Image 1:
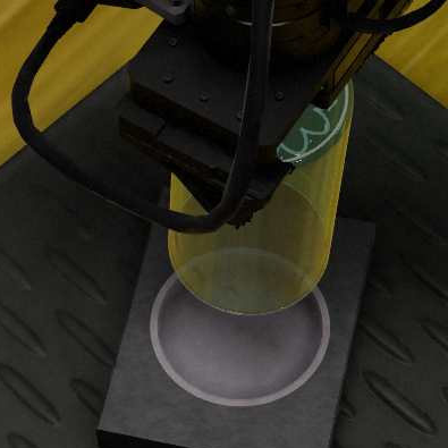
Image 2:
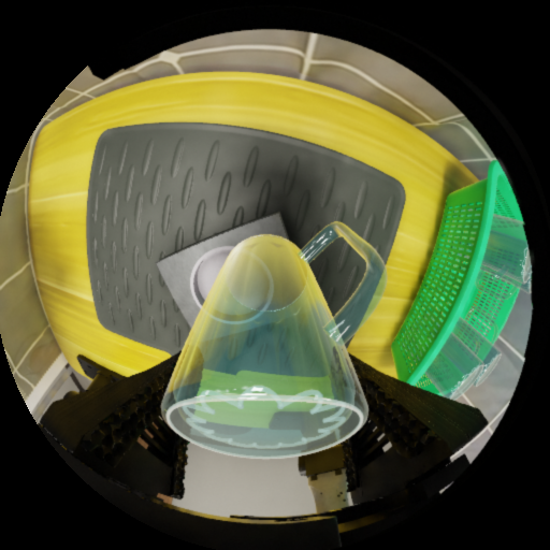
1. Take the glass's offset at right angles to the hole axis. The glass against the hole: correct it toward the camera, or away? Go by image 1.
toward the camera

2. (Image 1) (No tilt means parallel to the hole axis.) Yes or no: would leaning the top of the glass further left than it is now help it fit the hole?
yes

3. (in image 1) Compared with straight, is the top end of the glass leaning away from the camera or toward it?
Toward

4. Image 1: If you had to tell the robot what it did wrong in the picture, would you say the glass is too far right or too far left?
I'd say it's too far right.

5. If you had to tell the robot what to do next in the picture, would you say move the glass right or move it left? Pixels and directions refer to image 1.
I'd say move it left.
